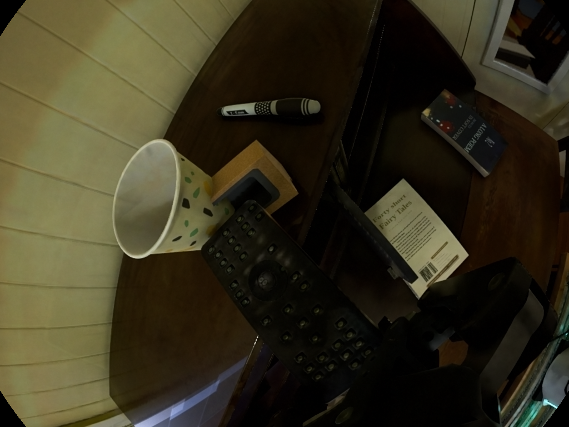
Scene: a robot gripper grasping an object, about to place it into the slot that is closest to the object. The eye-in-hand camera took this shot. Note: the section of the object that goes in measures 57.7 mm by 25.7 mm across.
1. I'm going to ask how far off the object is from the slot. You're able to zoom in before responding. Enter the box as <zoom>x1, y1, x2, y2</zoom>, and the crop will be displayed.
<zoom>100, 77, 450, 427</zoom>
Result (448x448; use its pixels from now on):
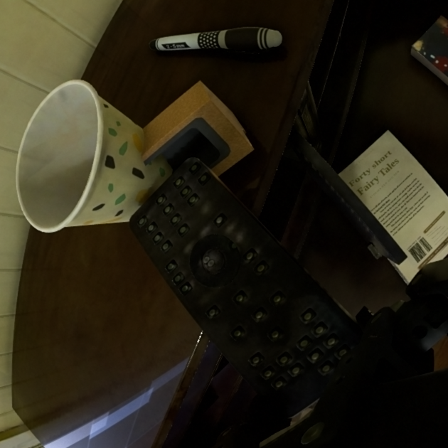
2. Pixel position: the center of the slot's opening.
(171, 170)
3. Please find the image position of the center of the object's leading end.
(167, 193)
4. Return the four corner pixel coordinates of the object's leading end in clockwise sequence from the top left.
(189, 154), (205, 168), (148, 226), (126, 219)
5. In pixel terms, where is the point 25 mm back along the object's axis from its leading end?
(190, 222)
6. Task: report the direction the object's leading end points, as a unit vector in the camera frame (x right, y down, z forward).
[-0.63, -0.64, 0.44]
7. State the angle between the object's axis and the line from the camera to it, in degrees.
58
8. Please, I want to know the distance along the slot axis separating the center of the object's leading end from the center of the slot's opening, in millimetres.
14.4
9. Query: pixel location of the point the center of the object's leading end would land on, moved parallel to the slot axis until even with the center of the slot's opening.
(164, 178)
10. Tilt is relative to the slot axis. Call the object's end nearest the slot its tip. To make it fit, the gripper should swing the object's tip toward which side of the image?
Right
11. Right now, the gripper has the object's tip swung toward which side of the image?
Left
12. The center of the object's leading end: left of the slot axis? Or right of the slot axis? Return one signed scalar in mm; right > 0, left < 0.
-5.4
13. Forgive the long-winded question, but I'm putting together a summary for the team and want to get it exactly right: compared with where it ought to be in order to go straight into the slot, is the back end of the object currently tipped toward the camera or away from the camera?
Away
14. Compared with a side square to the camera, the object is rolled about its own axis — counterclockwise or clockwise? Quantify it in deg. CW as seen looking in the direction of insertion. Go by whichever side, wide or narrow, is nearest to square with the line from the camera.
14° counterclockwise
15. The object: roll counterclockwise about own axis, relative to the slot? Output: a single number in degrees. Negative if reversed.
-4
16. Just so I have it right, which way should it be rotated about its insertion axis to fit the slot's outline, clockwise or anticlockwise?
Anticlockwise
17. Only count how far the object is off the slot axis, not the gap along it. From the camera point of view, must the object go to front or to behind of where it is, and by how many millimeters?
To front, 4.8 mm
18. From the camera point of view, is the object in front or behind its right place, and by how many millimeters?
Behind, 4.8 mm
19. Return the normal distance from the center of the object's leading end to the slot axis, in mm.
7.2
